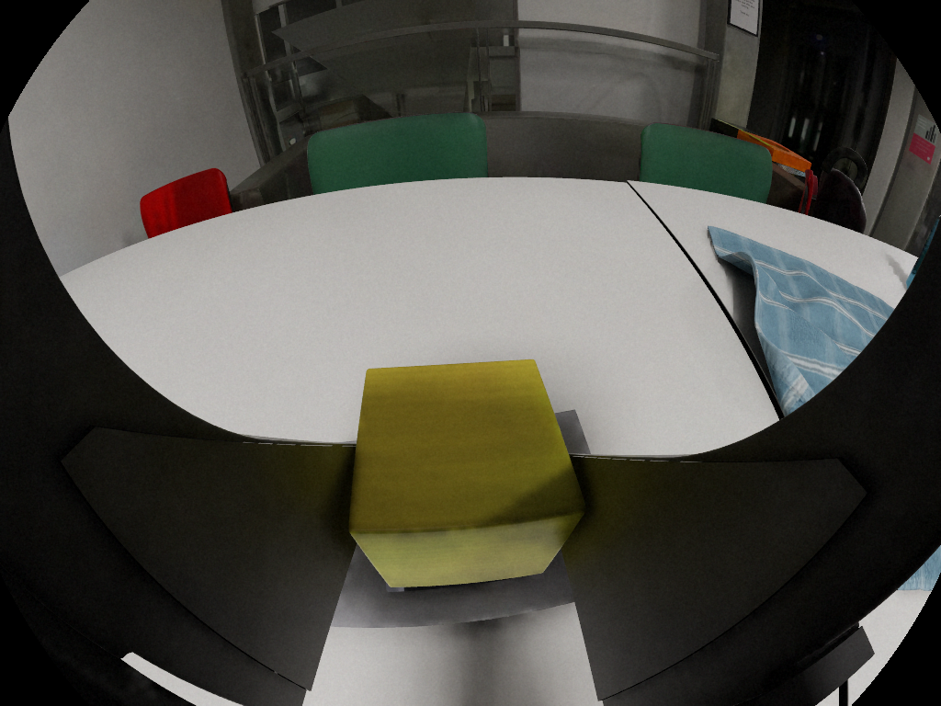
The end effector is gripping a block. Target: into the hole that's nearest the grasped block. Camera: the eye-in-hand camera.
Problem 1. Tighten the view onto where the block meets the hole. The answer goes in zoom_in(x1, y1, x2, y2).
zoom_in(330, 370, 650, 690)
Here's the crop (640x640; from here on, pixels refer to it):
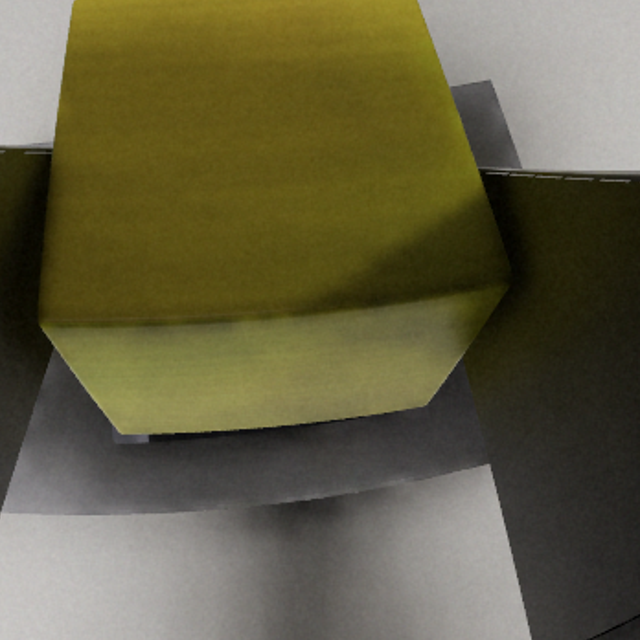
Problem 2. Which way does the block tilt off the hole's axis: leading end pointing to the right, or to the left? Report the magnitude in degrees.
6.5° left
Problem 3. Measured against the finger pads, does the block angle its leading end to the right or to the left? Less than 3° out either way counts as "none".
none
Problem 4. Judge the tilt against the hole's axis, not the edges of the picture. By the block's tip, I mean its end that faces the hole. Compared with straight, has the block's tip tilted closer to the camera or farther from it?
Closer to the camera.
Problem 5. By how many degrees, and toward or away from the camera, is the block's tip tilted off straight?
6.1 degrees, toward the camera.
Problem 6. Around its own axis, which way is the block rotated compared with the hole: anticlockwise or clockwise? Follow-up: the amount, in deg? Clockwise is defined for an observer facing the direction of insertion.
1.2° clockwise
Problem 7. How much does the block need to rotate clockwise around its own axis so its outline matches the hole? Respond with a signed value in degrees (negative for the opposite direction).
-1.2
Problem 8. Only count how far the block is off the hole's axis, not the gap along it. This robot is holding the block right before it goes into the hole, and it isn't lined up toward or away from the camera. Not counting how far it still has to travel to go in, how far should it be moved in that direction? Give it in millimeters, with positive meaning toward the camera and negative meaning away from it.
-4.0 mm
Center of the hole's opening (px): (249, 290)
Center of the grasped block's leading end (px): (259, 293)
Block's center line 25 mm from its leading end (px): (259, 224)
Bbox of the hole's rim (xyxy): [103, 143, 425, 444]
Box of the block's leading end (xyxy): [118, 166, 428, 435]
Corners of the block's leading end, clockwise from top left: (120, 185), (373, 166), (428, 406), (118, 435)
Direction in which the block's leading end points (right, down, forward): [-0.02, 0.77, 0.64]
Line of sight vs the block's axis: 24.2°
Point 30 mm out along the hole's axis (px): (230, 234)
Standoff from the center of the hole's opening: 0.89 cm
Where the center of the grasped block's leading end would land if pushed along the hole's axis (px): (263, 306)
